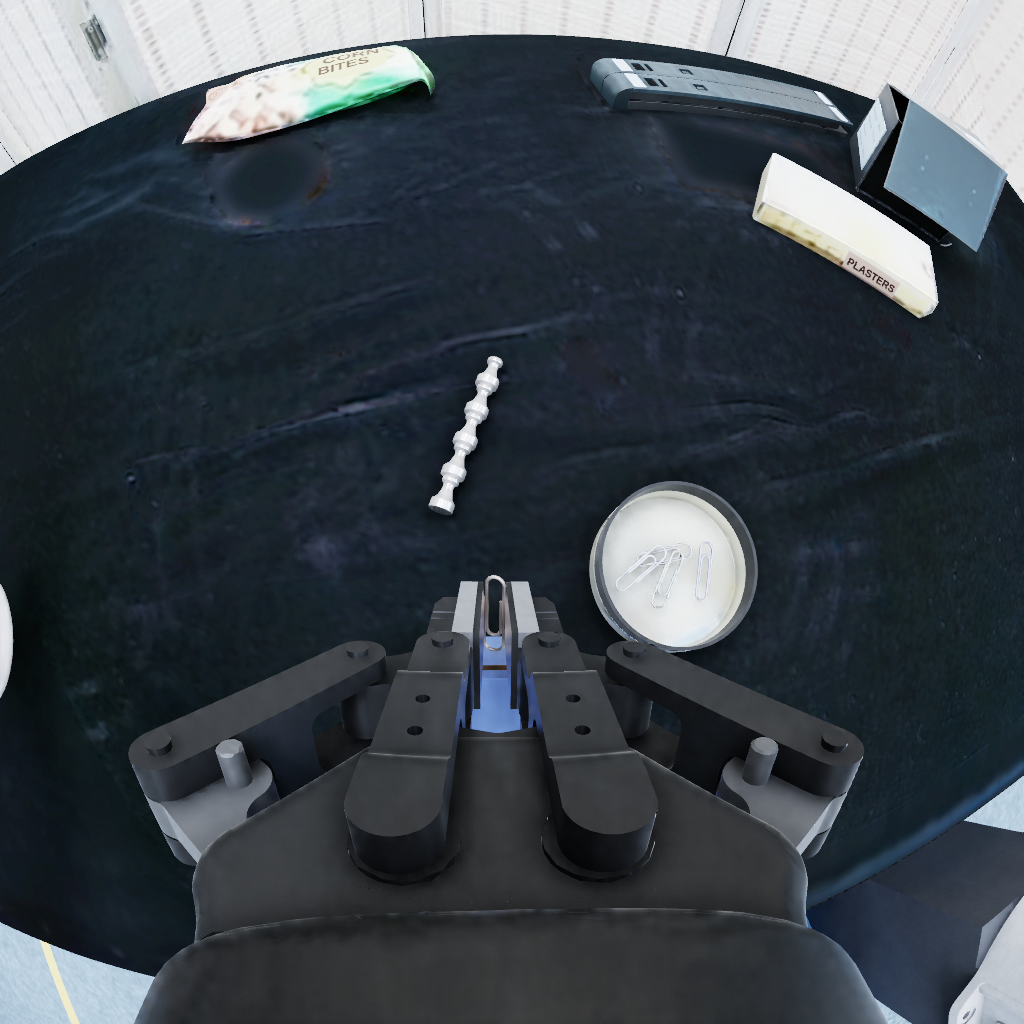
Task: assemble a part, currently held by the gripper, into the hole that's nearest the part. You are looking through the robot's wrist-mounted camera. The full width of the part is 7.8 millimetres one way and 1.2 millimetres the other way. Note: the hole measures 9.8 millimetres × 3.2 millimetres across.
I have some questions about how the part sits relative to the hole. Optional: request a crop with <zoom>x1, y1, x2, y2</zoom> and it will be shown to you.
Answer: <zoom>410, 550, 580, 720</zoom>
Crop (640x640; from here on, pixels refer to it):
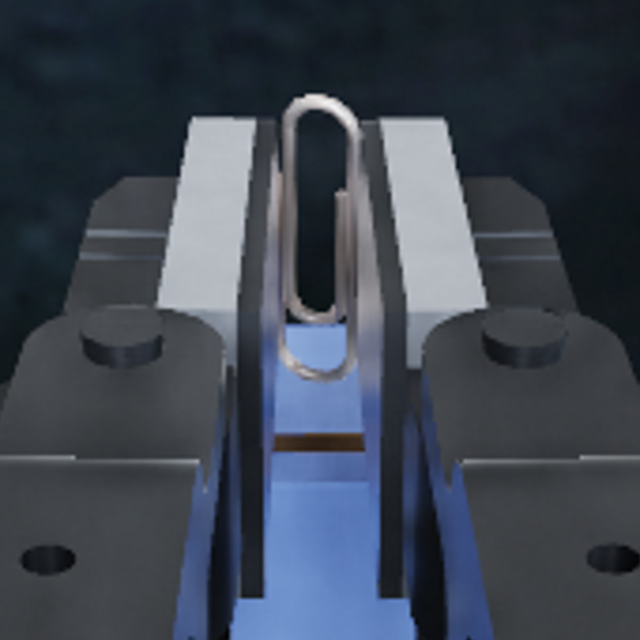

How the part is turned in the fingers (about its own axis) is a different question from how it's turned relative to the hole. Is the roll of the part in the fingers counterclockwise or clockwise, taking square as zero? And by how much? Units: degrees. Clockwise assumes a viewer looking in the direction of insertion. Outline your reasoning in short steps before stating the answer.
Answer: Across its leading end, its midline runs from (282, 374) to (347, 389)
Square in the fingers, that would run from (280, 381) to (349, 381)
So it's rolled about 20° clockwise
Final answer: 20 deg clockwise

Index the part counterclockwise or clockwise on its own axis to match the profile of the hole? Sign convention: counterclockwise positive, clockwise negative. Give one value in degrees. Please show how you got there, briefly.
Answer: Across its leading end, its midline runs from (282, 374) to (347, 389)
Matched to the hole, that would run from (280, 382) to (349, 381)
So it's rolled about 21° clockwise
Final answer: 21

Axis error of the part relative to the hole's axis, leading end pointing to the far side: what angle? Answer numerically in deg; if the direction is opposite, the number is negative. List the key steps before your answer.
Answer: Leading end at (314, 381)
20 mm back along its center line: (315, 185)
If it were straight, that would be at (315, 166)
The difference has a component of 15.5 px to the near side
At about 4.63 px/mm, that's 15.5 / 4.63 = 3.3 mm
Its back end leans asin(3.3 / 20) = 9° that way, so its leading end points to the far side
Final answer: 9

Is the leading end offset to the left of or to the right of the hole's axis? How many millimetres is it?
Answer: 0.4 mm left

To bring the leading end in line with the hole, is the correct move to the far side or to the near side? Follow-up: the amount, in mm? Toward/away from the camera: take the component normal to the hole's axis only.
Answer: 3.3 mm to the far side

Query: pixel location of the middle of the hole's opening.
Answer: (319, 442)

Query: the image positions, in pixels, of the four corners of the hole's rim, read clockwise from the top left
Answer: (264, 434), (374, 433), (376, 451), (264, 452)

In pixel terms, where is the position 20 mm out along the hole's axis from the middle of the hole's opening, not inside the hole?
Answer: (320, 239)

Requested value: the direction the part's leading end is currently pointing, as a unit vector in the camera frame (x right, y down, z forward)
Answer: [-0.02, 0.92, 0.38]

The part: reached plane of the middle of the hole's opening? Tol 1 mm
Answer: No

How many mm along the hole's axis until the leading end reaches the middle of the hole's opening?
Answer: 8.0 mm

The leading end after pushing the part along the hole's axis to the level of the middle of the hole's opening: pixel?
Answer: (314, 461)
